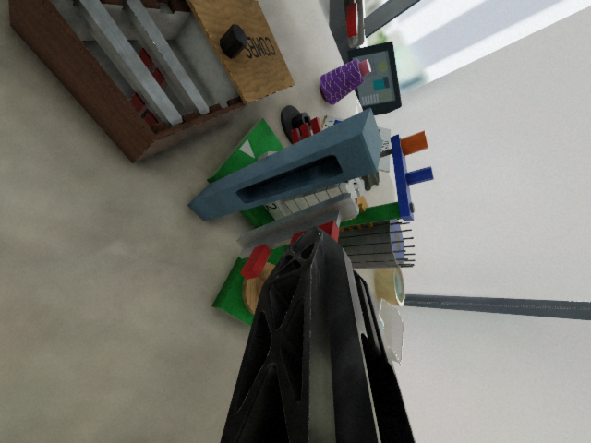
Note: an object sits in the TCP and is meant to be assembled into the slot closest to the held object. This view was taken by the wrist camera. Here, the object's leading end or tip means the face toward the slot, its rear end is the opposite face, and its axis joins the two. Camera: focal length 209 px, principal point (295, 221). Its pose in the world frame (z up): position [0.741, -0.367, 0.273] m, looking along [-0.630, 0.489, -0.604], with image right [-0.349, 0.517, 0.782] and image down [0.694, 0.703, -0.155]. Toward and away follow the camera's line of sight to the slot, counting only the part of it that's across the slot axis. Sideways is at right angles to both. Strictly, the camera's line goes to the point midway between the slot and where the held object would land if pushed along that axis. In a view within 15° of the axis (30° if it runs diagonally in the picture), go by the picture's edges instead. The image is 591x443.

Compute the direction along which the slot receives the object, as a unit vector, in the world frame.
[-1.00, 0.00, 0.00]
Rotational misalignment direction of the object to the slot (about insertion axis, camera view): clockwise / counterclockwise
counterclockwise
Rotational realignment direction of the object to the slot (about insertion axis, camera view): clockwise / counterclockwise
clockwise
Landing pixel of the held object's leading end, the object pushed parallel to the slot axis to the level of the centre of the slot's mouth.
(301, 203)
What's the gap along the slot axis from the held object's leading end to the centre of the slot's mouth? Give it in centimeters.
1.94 cm
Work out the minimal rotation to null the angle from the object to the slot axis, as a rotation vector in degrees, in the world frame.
[0, 10, 6]
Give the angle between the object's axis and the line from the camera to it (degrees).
41°
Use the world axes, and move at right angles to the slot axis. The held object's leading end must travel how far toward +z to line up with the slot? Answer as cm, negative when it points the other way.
-0.58
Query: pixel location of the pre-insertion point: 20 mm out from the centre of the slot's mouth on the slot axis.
(266, 204)
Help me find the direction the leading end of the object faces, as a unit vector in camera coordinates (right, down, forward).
[0.25, -0.59, 0.77]
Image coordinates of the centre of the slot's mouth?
(280, 184)
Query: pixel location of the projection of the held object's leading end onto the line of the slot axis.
(267, 203)
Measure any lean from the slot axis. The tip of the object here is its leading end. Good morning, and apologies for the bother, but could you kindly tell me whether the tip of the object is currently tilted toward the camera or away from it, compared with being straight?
Away
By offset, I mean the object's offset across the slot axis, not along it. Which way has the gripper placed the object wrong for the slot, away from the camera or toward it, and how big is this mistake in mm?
Away from the camera, 4.9 mm.
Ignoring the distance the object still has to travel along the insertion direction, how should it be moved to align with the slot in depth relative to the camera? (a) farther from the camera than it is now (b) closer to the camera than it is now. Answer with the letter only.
b
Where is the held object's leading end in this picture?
(291, 223)
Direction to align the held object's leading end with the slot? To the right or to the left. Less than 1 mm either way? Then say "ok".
left
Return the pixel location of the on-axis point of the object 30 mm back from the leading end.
(274, 259)
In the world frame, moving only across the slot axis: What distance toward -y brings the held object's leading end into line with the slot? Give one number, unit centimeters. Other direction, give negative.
+1.80
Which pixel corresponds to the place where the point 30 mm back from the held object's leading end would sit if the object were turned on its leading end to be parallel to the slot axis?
(269, 264)
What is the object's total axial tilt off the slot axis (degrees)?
12°
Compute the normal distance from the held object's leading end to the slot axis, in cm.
1.89 cm
